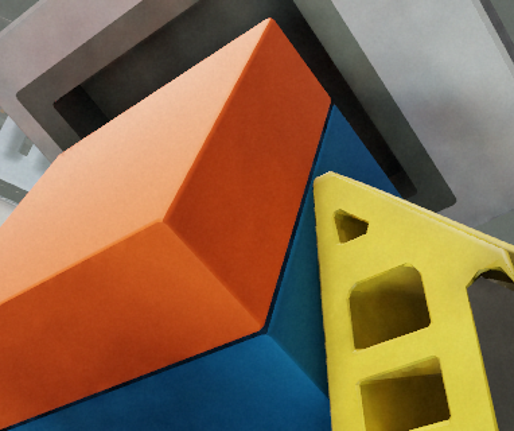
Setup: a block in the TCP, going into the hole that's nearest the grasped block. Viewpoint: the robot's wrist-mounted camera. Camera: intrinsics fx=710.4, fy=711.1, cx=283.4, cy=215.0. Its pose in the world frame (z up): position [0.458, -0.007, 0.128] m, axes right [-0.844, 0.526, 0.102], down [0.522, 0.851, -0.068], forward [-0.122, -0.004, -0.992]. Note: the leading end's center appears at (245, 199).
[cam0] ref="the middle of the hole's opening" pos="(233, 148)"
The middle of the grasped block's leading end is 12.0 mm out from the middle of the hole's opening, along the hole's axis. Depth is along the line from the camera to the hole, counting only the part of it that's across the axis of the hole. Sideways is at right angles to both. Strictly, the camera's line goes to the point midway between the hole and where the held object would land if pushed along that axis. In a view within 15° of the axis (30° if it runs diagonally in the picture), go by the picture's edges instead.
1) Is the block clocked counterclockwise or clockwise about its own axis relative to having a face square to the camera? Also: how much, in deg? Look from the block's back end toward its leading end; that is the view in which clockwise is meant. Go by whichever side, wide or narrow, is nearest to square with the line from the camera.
clockwise, 34.2°
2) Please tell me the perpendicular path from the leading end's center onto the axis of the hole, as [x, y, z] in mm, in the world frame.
[2.1, -6.4, 1.7]
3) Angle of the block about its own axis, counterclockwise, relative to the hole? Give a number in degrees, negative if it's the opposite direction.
+0.8
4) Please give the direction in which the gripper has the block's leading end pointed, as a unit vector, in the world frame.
[-0.57, -0.41, -0.71]
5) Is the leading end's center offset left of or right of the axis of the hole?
right
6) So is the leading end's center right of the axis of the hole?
yes
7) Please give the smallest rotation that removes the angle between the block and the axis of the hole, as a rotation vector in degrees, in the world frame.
[3, -4, 0]
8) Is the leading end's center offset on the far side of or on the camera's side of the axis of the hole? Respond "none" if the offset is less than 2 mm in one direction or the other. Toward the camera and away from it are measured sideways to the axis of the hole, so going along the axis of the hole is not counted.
far side
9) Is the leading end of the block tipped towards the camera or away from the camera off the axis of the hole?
towards
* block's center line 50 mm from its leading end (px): (164, 400)
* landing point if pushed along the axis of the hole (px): (257, 169)
